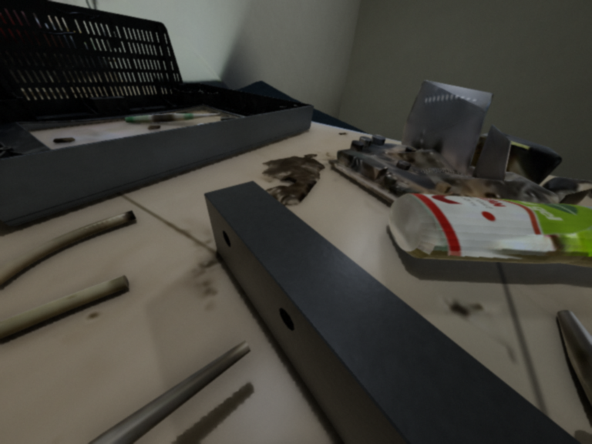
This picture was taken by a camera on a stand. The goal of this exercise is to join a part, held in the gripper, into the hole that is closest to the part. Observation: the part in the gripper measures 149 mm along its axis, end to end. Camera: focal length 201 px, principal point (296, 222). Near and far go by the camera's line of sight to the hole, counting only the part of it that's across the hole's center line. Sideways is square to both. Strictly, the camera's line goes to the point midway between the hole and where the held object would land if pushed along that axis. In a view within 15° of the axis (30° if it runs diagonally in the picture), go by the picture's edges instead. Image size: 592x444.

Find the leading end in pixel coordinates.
(247, 345)
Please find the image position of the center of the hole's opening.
(286, 319)
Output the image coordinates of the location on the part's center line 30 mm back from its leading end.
(140, 422)
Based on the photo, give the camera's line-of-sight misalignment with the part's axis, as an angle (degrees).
83°
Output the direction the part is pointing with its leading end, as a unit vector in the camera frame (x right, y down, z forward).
[0.78, -0.32, 0.53]
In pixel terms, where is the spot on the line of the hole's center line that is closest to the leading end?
(249, 346)
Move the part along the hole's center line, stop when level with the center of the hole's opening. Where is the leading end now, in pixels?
(284, 318)
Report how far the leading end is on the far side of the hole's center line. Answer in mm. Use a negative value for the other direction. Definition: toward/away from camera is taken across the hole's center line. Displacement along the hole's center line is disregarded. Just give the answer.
2.2
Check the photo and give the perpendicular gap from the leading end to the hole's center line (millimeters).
2.2 mm
